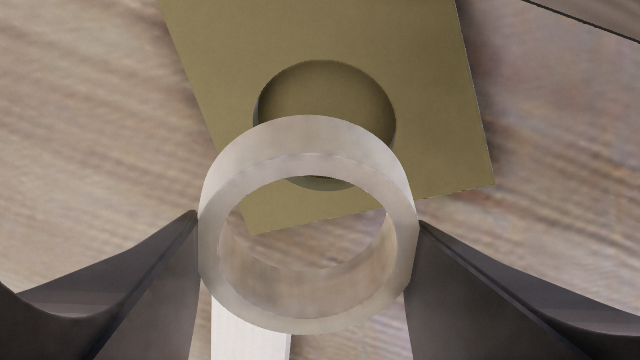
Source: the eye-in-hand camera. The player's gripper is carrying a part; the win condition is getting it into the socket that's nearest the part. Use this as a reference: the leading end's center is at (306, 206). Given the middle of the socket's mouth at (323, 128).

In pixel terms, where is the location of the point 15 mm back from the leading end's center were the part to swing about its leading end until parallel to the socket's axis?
(296, 247)
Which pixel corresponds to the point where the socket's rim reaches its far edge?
(308, 189)
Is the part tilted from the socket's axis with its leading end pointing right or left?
Left
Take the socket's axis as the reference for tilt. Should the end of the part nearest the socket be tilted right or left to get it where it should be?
right
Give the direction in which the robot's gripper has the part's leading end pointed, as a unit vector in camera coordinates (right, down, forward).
[-0.04, -0.52, 0.85]
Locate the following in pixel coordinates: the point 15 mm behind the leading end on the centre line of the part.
(308, 251)
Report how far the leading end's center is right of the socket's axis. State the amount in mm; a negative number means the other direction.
0
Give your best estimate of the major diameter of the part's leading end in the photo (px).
208 px
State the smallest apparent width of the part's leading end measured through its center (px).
172 px
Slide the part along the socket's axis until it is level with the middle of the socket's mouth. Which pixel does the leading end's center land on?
(342, 59)
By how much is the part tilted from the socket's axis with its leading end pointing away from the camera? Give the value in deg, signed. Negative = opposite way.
-2
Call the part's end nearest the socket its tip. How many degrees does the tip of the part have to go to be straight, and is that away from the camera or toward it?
2°, away from the camera
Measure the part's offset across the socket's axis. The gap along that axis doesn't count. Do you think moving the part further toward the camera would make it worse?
Yes
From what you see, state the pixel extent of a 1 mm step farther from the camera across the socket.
2.8
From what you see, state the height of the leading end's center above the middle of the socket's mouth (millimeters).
91 mm
